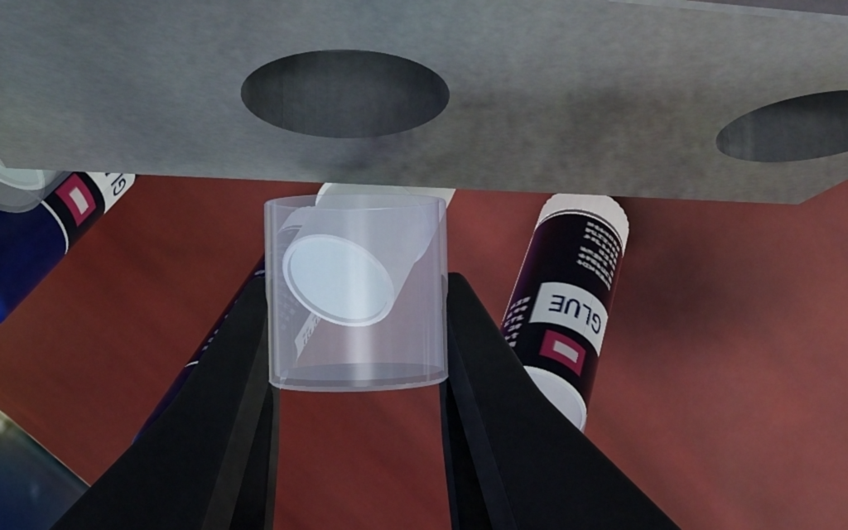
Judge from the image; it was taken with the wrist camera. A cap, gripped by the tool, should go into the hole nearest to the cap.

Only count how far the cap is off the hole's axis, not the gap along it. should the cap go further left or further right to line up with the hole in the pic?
further left

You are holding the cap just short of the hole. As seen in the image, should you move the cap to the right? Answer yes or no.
No

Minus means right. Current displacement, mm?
-1.2 mm

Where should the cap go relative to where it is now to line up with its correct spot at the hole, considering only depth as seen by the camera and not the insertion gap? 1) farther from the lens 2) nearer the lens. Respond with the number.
2

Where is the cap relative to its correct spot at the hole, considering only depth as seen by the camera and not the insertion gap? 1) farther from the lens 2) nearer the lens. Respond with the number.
1

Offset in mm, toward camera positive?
-15.4 mm

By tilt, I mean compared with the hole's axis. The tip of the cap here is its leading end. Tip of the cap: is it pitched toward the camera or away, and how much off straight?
Toward, 13.2°
